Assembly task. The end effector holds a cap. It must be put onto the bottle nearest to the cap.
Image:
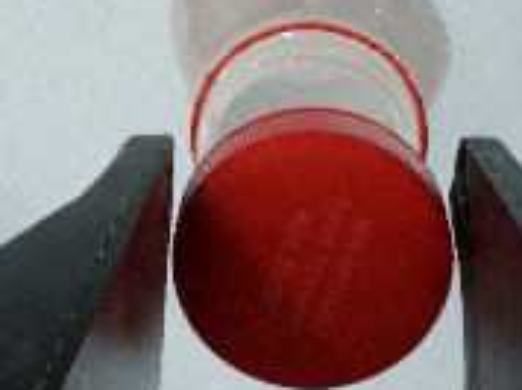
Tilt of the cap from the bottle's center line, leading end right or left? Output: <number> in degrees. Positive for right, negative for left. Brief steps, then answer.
Leading end at (312, 236)
10 mm back along its center line: (313, 264)
If it were straight, that would be at (311, 265)
The difference has a component of 1.6 px right
At about 7.16 px/mm, that's 1.6 / 7.16 = 0.2 mm
Its back end leans asin(0.2 / 10) = 1° that way, so its leading end points left
Answer: -1

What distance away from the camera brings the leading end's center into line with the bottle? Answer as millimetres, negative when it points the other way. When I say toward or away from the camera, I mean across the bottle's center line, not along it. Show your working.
Leading end at (312, 236), bottle at (308, 163)
Gap along the axis ≈ 15.5 mm
Pushed straight on, it lands at (314, 197)
Its miss has a component of 32.9 px farther from the camera
Scale that way ≈ 5.81 px/mm
Offset = 32.9 / 5.81 = 5.7 mm
Answer: -5.7
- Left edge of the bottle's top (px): (199, 158)
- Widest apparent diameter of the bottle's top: 215 px
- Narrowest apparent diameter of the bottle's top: 200 px
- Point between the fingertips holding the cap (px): (312, 243)
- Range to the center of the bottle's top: 17.7 cm
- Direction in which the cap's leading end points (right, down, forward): [-0.04, -0.34, 0.94]
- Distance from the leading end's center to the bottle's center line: 5.8 mm
